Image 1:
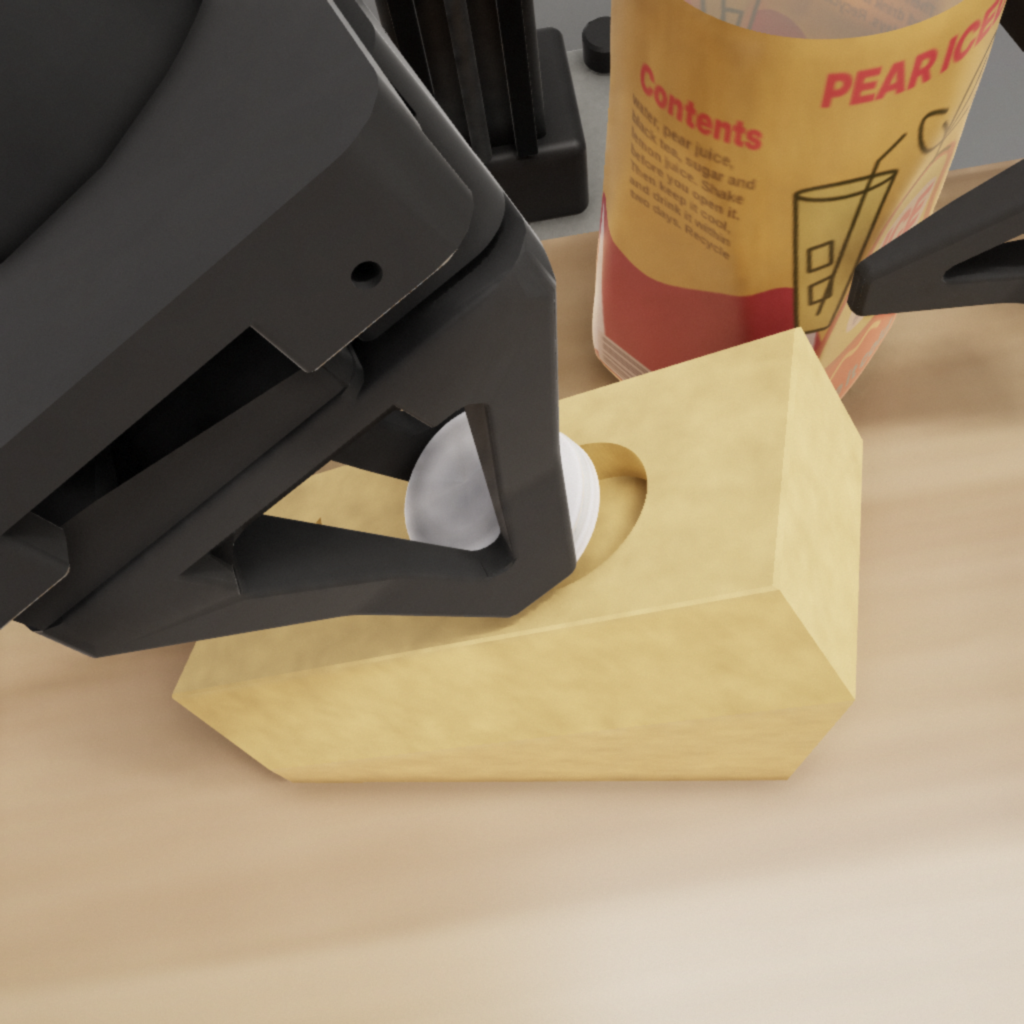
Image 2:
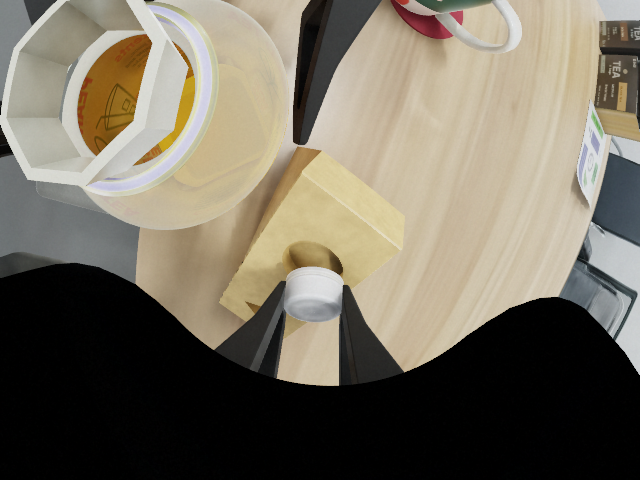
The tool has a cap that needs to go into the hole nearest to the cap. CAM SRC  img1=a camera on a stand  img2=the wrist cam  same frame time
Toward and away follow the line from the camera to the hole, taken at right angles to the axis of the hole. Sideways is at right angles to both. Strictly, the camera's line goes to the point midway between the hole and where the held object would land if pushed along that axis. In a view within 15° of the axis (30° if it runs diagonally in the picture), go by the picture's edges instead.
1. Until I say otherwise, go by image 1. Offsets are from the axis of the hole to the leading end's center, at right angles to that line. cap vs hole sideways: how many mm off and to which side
4.6 mm, left
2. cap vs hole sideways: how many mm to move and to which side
4.6 mm, right
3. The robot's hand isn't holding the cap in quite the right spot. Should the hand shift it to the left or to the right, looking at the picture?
It should shift it to the right.
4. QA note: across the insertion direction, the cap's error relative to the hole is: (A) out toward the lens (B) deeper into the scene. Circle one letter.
A
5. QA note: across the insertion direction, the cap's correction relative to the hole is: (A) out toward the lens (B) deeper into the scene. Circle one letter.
B
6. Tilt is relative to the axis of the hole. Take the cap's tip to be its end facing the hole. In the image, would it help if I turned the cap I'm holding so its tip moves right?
No
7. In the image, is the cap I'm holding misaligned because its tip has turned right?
Yes
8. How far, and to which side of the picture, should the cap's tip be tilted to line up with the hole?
14° to the left
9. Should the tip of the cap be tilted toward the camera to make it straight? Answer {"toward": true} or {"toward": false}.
{"toward": true}
